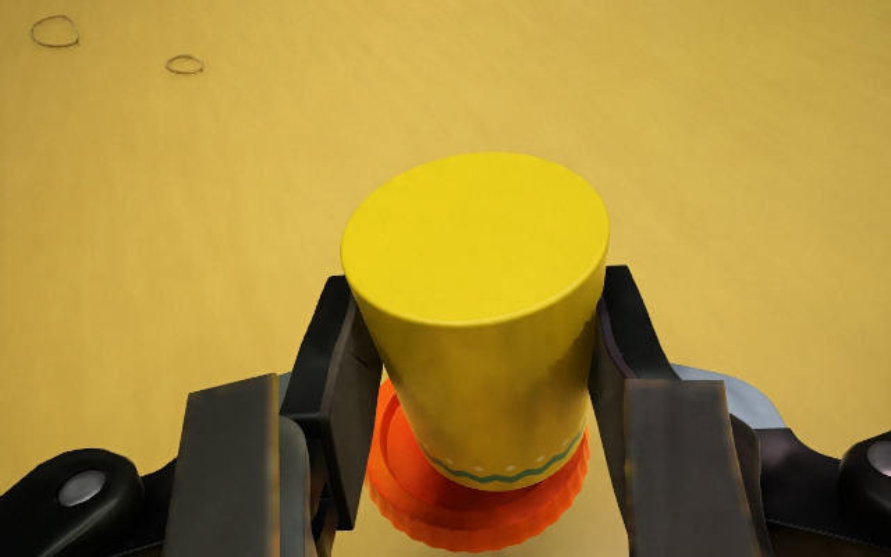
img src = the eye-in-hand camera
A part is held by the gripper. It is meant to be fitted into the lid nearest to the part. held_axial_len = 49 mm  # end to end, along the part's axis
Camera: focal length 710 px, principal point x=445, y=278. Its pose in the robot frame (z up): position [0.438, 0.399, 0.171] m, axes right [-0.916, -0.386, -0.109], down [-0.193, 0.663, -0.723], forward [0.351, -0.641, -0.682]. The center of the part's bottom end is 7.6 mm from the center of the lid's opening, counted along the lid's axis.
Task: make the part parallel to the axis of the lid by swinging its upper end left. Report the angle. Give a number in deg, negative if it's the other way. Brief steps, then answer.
Leading end at x=498, y=415
30 mm back along its center line: x=484, y=311
If it were straight, that would be at x=488, y=312
The difference has a component of 4.7 px left
At about 5.79 px/mm, that's 4.7 / 5.79 = 0.8 mm
Its upper end leans asin(0.8 / 30) = 2° that way, so its leading end points right
So: -2

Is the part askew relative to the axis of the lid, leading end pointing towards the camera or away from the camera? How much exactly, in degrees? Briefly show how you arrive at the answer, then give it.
If it were straight, the part would be seen about 36° from end-on
It's seen about 36° from end-on
Its upper end leans 36 - 36 = 0°
So: 0°

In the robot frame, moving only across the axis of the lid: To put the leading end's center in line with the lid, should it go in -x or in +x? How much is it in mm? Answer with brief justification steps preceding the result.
Move right ≈ -6.0 mm, along [-0.90, -0.44, 0.00]
Move away from the camera ≈ 3.7 mm, along [0.44, -0.90, 0.00]
x: -6.0 × -0.9 + 3.7 × 0.44 = 7.0 mm
So: 7.0 mm +x

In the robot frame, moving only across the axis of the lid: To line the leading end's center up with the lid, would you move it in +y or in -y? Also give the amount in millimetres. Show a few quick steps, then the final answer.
Move right ≈ -6.0 mm, along [-0.90, -0.44, 0.00]
Move away from the camera ≈ 3.7 mm, along [0.44, -0.90, 0.00]
y: -6.0 × -0.44 + 3.7 × -0.9 = -0.7 mm
So: 0.7 mm -y

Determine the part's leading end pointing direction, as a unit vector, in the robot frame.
[-0.03, 0.00, -1.00]

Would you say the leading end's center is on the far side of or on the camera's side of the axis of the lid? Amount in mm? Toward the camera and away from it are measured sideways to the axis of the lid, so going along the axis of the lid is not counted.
3.7 mm to the camera's side

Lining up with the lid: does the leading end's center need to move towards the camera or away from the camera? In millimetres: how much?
3.7 mm away

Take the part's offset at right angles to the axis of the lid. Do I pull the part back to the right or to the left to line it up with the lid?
left

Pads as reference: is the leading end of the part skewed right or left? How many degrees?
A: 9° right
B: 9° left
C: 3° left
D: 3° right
D

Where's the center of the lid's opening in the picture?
x=471, y=425

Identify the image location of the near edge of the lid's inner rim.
x=479, y=510

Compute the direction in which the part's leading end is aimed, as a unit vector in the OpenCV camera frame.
[0.14, 0.73, 0.67]

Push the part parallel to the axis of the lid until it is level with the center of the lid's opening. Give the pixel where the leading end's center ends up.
x=501, y=436

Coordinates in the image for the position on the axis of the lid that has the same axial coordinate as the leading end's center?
x=467, y=403
